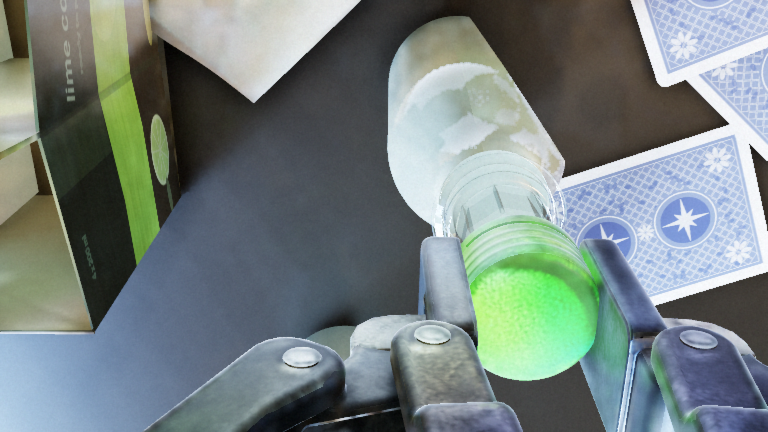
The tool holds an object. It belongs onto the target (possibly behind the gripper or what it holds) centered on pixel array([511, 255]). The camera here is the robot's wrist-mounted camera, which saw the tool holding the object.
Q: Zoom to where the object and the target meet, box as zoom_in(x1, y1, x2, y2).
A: zoom_in(420, 160, 630, 370)
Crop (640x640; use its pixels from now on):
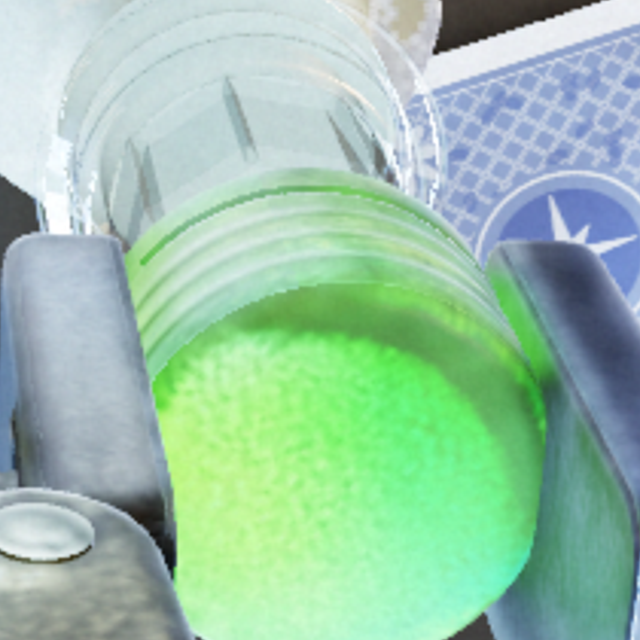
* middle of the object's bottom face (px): (292, 356)
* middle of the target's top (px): (277, 291)
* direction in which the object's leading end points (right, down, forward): [-0.01, -0.36, 0.93]
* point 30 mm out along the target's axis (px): (347, 510)
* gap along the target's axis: 5.5 mm
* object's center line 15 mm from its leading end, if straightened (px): (326, 464)
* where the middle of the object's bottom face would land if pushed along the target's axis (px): (281, 320)
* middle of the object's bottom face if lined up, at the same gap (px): (288, 326)
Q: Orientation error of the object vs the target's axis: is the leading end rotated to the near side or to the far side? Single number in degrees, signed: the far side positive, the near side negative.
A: -1
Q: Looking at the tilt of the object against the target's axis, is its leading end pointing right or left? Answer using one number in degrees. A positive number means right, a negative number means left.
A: -1
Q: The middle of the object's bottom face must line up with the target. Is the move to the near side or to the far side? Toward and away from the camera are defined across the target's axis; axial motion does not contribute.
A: near side
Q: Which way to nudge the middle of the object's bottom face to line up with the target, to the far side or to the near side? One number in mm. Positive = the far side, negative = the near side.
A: -2.0
